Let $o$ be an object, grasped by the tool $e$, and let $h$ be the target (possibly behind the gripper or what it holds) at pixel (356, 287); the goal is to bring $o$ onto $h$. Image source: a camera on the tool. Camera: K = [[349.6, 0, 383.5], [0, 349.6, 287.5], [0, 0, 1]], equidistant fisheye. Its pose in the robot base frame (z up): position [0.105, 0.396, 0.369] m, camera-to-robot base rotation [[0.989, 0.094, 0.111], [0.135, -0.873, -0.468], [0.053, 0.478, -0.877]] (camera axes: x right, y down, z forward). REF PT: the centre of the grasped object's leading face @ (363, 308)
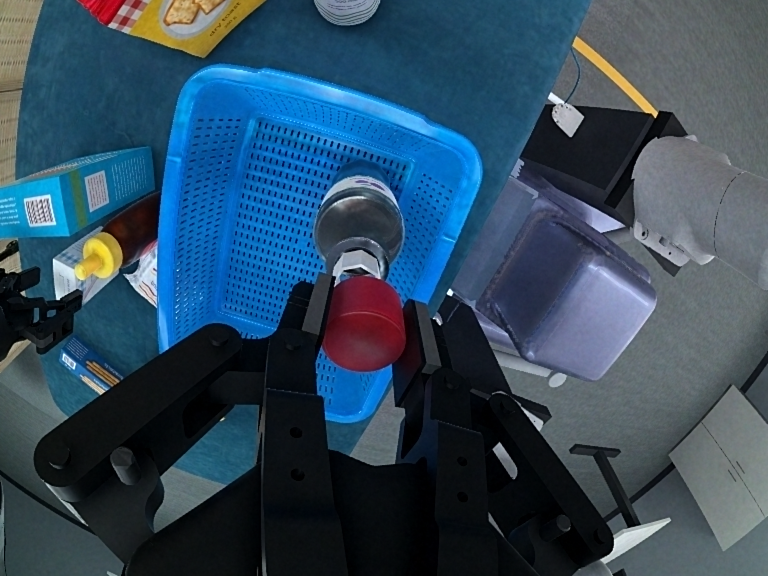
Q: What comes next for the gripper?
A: Tilt the object's rear end 4° towards the camera, pivoting on its leading end. Shift the object 3 mm left and 8 mm away from the camera. Then push it straight on.
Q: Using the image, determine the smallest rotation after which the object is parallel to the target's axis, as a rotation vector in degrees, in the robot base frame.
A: [-4, 0, 0]
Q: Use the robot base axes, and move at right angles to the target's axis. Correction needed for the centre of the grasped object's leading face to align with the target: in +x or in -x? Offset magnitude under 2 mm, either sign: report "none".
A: -x
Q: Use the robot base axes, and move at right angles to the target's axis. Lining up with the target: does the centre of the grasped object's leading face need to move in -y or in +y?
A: -y
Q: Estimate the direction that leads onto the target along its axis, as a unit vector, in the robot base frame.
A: [0.00, 0.00, -1.00]
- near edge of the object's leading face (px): (364, 275)
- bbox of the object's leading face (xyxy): [325, 275, 401, 337]
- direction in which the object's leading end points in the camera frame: [-0.04, -0.54, 0.84]
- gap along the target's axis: 32 mm
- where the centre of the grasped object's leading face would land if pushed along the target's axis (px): (363, 272)
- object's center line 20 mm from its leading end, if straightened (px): (363, 339)
